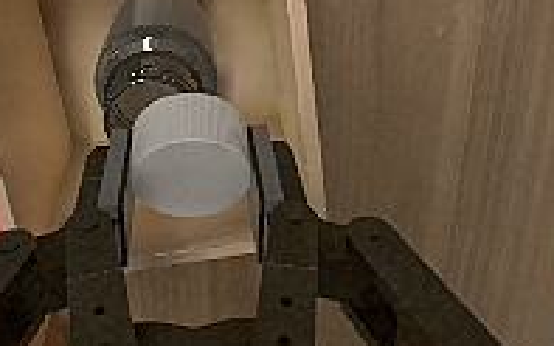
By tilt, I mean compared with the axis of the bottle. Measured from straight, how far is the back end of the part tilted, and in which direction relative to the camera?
19°, away from the camera
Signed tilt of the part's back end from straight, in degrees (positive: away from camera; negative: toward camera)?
+19°
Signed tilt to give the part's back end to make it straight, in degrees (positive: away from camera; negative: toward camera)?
-19°
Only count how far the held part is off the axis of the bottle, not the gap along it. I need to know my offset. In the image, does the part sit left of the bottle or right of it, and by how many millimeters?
Right of it, 12.6 mm
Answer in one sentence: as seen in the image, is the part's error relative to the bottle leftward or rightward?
Its error is rightward.
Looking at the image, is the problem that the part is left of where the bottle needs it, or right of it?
It's right of it.
